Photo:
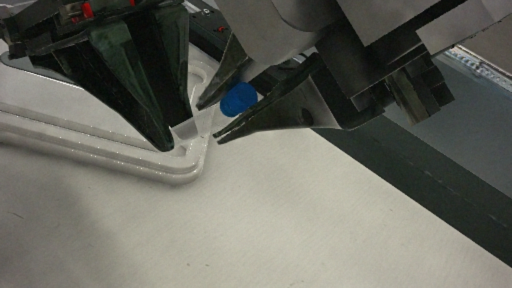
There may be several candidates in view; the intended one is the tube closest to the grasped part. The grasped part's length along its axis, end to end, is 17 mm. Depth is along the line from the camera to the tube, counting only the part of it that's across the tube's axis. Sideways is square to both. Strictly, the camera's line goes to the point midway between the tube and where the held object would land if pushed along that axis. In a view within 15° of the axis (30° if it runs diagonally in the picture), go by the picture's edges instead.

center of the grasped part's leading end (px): (227, 108)
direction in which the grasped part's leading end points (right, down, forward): [-0.59, 0.35, 0.73]
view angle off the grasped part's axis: 43 degrees
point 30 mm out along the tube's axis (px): (253, 99)
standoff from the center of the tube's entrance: 15.5 mm
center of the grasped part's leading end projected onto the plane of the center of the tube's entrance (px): (211, 116)
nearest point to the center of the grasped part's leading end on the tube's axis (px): (237, 107)
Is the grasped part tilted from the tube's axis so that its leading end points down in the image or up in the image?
down
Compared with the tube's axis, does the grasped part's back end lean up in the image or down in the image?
up
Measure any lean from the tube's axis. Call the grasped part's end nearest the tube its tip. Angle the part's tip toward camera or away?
away
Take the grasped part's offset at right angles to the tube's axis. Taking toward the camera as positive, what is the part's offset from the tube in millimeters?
5.7 mm
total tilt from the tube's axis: 9 degrees
